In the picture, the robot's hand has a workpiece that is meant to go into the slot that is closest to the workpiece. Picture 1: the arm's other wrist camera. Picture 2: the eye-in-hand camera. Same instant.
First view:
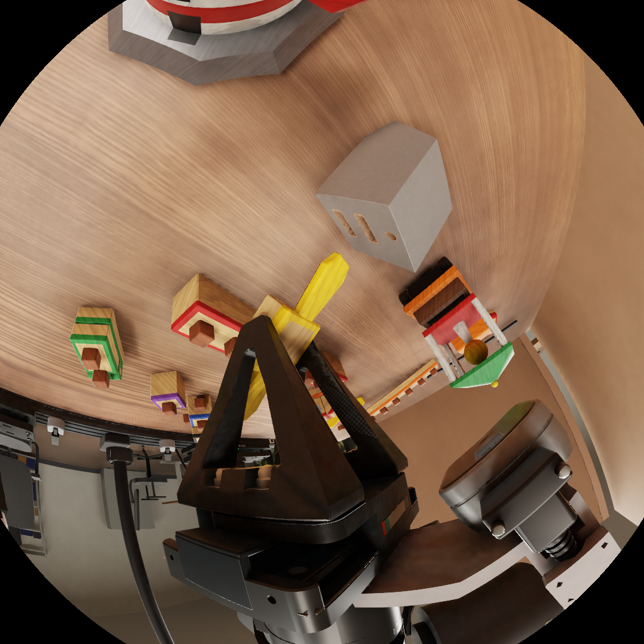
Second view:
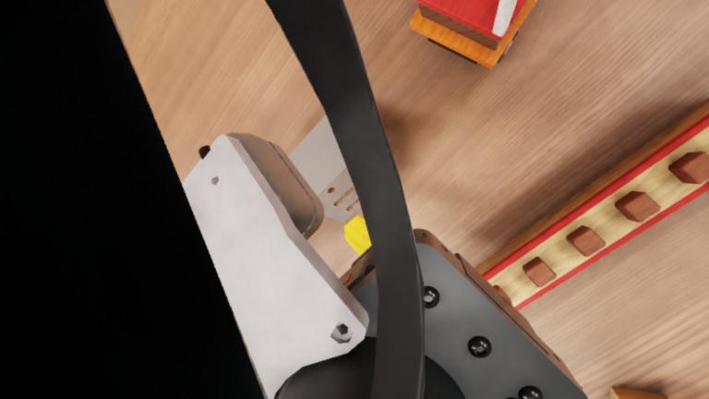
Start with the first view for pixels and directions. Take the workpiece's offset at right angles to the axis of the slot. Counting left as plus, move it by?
-1.3 mm
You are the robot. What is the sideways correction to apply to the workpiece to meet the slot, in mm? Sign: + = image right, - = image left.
+1.3 mm
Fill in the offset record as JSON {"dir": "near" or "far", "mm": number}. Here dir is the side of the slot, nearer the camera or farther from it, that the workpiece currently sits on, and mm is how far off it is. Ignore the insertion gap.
{"dir": "near", "mm": 3.6}
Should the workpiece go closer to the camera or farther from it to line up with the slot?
Farther
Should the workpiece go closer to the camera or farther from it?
Farther
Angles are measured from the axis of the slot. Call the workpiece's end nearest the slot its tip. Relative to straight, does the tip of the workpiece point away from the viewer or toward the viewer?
toward
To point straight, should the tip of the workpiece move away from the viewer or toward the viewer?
away
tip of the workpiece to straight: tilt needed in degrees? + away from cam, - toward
+5°
